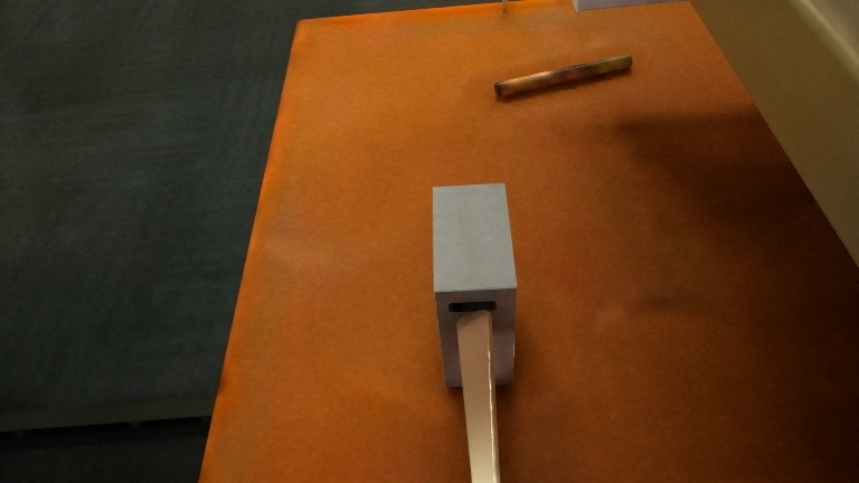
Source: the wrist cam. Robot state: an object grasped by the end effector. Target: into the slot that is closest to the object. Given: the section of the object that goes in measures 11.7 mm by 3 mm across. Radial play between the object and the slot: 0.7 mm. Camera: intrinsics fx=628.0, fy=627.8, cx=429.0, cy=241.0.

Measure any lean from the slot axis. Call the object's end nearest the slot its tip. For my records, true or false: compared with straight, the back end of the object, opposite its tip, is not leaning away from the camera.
True
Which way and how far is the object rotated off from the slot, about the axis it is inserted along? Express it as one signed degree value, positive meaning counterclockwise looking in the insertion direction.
+23.5°
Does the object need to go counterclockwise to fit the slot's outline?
No
